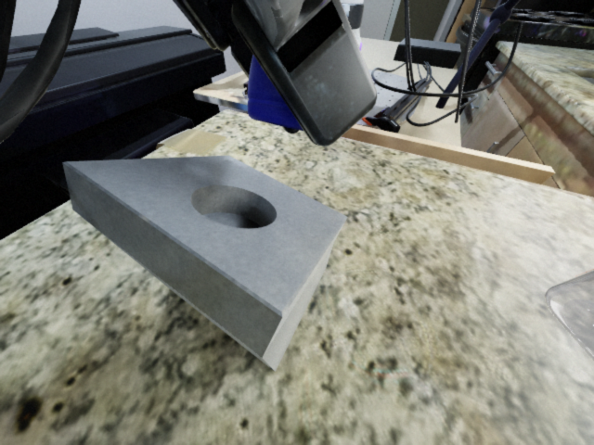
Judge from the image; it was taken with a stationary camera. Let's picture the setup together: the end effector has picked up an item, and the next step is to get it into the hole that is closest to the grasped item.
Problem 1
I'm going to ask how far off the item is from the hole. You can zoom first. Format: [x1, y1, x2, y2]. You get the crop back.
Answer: [140, 50, 380, 290]
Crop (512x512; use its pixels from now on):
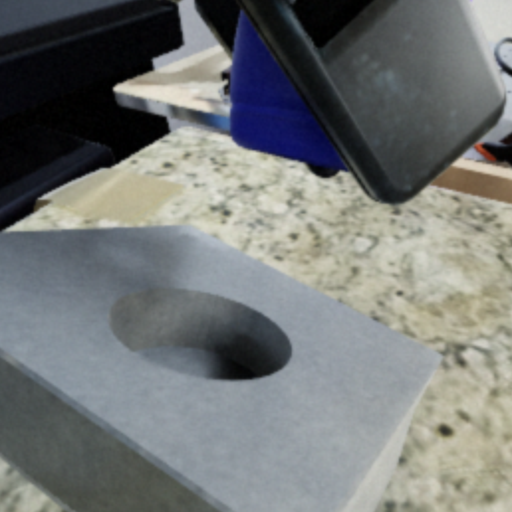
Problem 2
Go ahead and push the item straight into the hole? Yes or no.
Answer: No. Tilt the item's back end 7.6° right and 6.1° toward the camera, pivoting on its leading end. Shift the item 11.0 mm left and 10.9 mm toward the camera. Then guide it straight in.
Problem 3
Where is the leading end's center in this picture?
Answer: [316, 164]
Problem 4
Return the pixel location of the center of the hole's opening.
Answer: [207, 328]
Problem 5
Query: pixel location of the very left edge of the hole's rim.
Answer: [113, 303]
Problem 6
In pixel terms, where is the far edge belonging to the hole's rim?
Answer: [220, 296]
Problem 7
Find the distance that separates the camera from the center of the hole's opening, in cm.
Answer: 8.1 cm
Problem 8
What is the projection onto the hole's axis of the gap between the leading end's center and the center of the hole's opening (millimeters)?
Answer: 31.5
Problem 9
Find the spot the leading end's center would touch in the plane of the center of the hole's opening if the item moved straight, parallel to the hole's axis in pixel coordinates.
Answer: [269, 320]
